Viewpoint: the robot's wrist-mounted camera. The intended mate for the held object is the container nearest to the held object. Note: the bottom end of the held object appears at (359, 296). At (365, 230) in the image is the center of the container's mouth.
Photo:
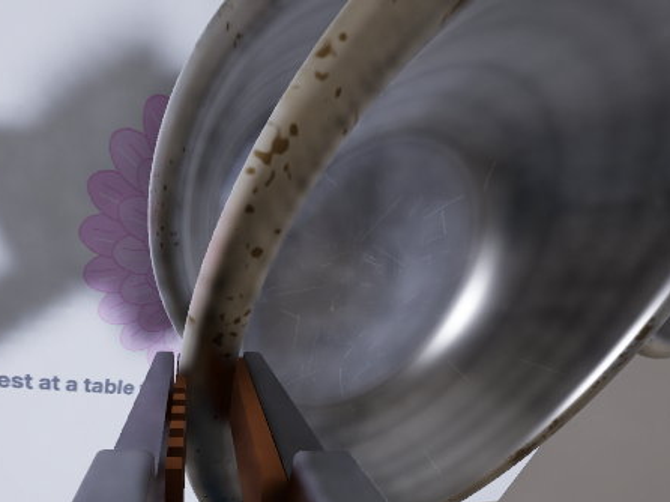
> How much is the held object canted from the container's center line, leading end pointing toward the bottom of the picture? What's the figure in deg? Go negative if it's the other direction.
-2
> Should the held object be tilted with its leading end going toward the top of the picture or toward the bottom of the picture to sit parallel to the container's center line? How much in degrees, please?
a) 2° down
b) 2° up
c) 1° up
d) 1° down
a
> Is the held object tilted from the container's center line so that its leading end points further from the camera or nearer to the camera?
nearer
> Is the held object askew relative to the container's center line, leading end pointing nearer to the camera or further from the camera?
nearer
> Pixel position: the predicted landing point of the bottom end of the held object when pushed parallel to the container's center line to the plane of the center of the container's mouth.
(337, 287)
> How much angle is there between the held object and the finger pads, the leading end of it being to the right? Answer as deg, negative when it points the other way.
-18
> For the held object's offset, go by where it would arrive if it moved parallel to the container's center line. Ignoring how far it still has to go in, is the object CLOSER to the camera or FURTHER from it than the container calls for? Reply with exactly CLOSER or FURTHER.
CLOSER
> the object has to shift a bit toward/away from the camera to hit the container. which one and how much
away, 2 mm
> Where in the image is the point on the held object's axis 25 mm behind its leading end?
(411, 318)
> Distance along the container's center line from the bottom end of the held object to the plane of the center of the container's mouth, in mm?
15 mm
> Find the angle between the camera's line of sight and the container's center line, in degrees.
39
